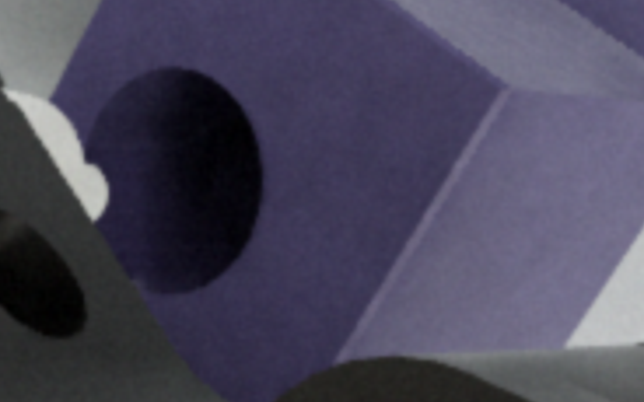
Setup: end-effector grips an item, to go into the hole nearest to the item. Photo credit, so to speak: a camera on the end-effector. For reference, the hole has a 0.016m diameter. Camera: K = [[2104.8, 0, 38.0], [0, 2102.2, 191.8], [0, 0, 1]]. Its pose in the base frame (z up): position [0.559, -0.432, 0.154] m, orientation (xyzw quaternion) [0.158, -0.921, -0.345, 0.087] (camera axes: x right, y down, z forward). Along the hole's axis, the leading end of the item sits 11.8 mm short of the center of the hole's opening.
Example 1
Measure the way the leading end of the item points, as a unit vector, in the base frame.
[-0.82, 0.31, -0.48]
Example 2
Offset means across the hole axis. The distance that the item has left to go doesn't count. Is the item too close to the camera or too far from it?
Too close
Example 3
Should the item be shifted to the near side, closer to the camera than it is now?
No
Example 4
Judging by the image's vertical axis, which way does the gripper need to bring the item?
Up
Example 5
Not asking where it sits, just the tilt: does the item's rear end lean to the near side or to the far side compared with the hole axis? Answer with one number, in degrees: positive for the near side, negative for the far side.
1
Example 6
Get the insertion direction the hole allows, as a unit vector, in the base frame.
[-0.82, 0.24, -0.52]
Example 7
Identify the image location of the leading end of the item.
[101, 197]
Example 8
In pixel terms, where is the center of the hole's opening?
[168, 181]
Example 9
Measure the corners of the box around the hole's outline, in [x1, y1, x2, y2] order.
[80, 68, 262, 294]
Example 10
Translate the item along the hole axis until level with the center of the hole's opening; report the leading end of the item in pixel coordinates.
[208, 199]
